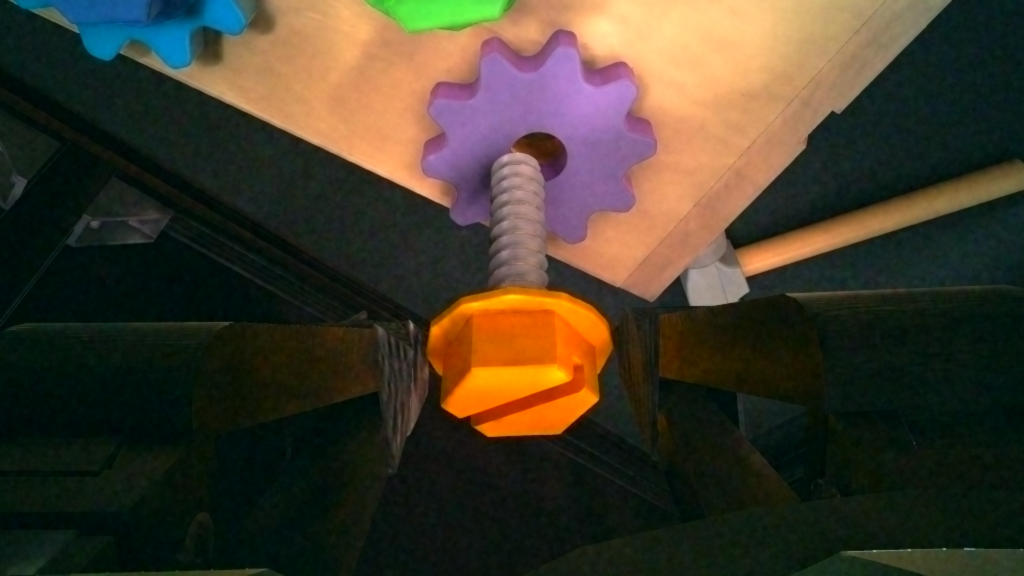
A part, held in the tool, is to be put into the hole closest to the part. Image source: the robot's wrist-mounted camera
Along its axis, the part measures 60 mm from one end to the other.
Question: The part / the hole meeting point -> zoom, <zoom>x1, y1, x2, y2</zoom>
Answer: <zoom>350, 70, 620, 340</zoom>
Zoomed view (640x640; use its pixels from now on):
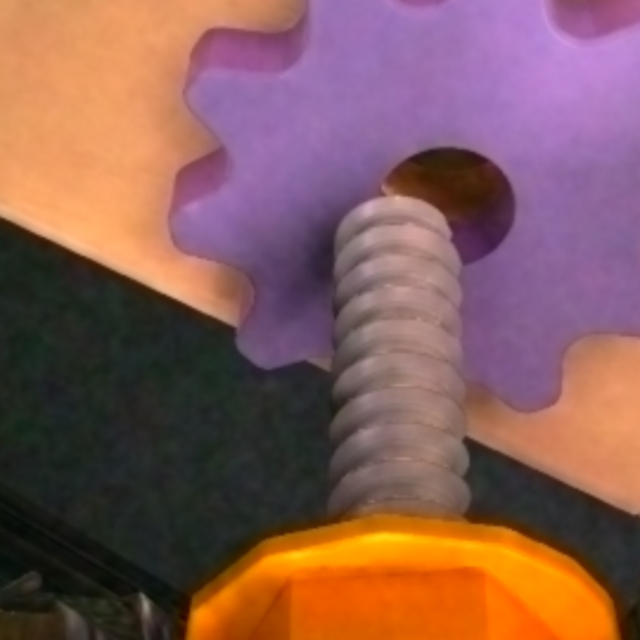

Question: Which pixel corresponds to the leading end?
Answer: (392, 235)

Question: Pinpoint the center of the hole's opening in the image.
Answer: (445, 210)

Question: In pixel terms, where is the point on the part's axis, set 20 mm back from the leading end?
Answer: (393, 390)

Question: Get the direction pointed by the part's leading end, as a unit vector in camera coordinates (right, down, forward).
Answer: [0.00, -0.78, 0.62]

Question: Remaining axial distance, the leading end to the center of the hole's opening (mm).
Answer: 4 mm

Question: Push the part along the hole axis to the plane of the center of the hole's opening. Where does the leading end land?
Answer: (392, 210)

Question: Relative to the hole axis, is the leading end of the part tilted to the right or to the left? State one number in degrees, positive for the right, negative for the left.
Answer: 1

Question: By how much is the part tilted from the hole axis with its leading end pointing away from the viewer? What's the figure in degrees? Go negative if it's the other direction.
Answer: -10

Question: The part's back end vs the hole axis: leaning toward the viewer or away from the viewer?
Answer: away
